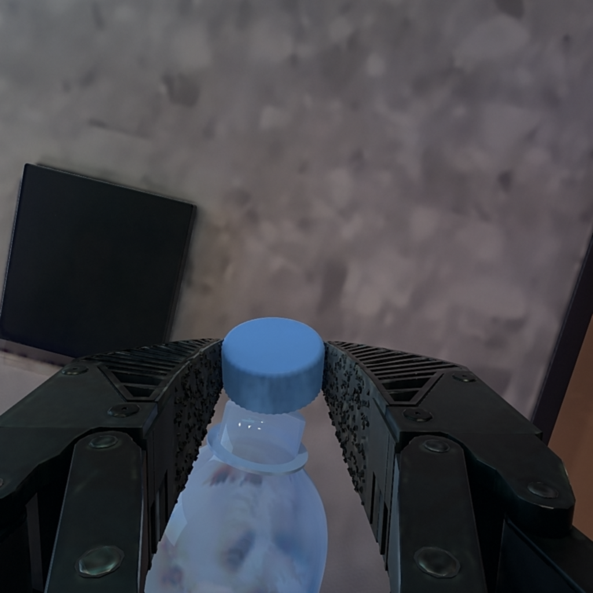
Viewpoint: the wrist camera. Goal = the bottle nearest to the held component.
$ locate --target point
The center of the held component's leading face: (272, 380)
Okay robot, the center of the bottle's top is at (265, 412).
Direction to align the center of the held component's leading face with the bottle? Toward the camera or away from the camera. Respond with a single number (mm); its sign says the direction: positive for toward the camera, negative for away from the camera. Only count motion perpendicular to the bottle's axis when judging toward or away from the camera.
0.5

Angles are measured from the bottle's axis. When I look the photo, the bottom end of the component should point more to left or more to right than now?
left

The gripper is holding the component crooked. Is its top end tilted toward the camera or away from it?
toward
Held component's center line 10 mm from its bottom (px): (273, 353)
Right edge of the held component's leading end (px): (322, 385)
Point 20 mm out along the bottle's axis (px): (280, 351)
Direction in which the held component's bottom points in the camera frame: [-0.04, 0.87, 0.48]
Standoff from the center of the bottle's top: 10.6 mm
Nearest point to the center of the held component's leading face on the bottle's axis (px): (273, 380)
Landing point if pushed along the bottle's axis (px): (264, 412)
